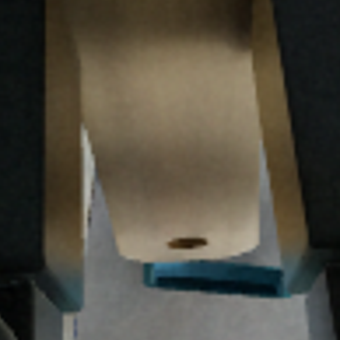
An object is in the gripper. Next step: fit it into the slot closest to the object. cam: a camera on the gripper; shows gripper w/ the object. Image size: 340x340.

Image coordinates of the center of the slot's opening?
(217,277)
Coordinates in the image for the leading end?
(188,248)
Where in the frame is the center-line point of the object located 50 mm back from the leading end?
(181,163)
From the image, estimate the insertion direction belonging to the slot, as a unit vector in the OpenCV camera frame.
[0.07, 0.46, 0.89]
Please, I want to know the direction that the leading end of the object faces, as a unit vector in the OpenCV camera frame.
[0.09, 0.46, 0.88]
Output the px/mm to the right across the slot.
4.3
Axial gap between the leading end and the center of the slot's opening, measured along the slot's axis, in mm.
Unclear when looking along the axis: probably 0 to 15 mm. A look from the side would help.
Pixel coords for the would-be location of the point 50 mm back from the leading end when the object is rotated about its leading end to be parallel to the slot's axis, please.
(188,165)
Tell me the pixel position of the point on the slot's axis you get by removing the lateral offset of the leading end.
(218,268)
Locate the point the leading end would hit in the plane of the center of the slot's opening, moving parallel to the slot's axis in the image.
(188,258)
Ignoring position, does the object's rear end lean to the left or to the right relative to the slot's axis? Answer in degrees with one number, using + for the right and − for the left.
-1.2
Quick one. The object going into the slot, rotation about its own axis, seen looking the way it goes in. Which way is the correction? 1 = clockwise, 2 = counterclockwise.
1
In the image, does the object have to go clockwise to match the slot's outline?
Yes.
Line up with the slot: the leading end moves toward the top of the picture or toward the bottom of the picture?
down
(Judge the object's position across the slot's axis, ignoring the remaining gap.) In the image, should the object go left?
No
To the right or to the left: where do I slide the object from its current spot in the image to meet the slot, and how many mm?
To the right, 6.6 mm
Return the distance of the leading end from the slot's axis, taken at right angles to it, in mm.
8.1 mm
